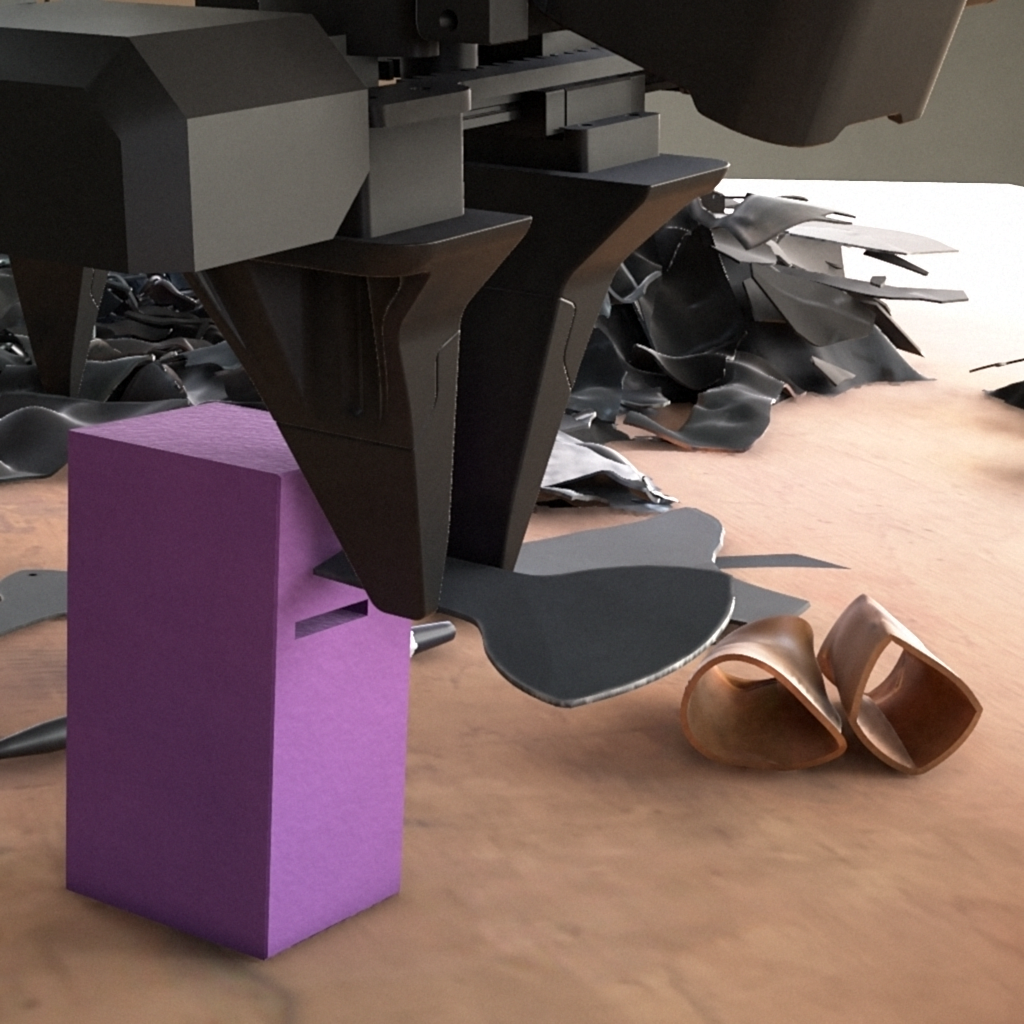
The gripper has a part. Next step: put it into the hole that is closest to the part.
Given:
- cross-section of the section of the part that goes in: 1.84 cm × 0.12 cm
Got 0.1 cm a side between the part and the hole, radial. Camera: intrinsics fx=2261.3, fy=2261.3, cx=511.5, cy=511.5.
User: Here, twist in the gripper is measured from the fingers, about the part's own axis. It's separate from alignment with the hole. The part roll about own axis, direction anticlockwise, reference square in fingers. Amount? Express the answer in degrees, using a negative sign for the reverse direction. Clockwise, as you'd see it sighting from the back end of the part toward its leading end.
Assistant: +8
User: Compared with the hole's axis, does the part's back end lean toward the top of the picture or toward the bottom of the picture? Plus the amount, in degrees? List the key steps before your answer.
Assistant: Leading end at (338, 555)
50 mm back along its center line: (577, 618)
If it were straight, that would be at (583, 612)
The difference has a component of 7.4 px toward the bottom of the picture
At about 6.24 px/mm, that's 7.4 / 6.24 = 1.2 mm
Its back end leans asin(1.2 / 50) = 1° that way, so its leading end points toward the top of the picture
So: 1° down
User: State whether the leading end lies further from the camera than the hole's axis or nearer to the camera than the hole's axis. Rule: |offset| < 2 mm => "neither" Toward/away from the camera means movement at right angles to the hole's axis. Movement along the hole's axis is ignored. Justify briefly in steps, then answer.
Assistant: Leading end at (338, 555), hole at (332, 618)
Gap along the axis ≈ 0.7 mm
Pushed straight in, it lands at (334, 554)
Its miss has a component of 12.7 px nearer to the camera
Scale that way ≈ 3.42 px/mm
Offset = 12.7 / 3.42 = 3.7 mm
So: nearer
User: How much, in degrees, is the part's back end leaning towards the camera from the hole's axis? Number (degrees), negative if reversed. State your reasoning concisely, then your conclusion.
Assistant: If it were straight, the part would be seen about 54° from end-on
It's seen about 52° from end-on
Its back end leans 54 - 52 = 2° nearer to the camera, so its leading end points further from the camera
So: +2
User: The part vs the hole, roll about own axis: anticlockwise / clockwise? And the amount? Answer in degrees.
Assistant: 13° anticlockwise
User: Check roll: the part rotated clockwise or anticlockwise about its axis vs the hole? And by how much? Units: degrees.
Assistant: 13° anticlockwise
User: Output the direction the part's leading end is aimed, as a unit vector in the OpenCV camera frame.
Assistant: [-0.81, -0.19, 0.56]
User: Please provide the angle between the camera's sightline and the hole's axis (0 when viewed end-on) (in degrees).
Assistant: 54
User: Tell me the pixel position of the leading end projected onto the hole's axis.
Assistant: (335, 619)
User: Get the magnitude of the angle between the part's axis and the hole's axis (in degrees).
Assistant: 2
